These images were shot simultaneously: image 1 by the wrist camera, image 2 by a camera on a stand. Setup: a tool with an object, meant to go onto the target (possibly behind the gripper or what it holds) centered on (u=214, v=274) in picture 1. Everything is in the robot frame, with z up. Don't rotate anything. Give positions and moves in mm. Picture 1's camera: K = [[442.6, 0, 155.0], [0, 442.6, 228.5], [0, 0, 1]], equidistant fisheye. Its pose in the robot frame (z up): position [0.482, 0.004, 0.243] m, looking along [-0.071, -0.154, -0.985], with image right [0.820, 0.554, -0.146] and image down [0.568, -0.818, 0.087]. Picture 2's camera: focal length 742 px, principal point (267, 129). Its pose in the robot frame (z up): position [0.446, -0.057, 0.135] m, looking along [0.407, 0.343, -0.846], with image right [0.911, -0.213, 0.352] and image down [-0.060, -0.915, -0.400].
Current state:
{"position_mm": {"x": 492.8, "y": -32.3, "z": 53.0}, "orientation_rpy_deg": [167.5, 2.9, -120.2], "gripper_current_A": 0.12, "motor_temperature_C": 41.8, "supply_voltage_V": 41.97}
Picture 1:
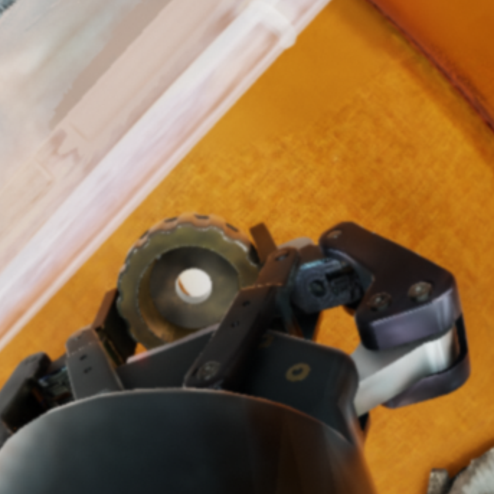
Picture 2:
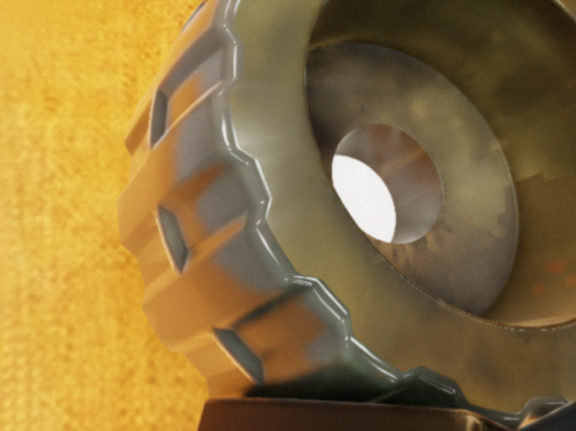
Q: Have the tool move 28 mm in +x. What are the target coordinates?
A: {"x": 520.8, "y": -32.3, "z": 53.0}
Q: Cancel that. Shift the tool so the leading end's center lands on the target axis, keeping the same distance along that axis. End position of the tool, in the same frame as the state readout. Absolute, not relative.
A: {"x": 498.7, "y": -25.7, "z": 53.0}
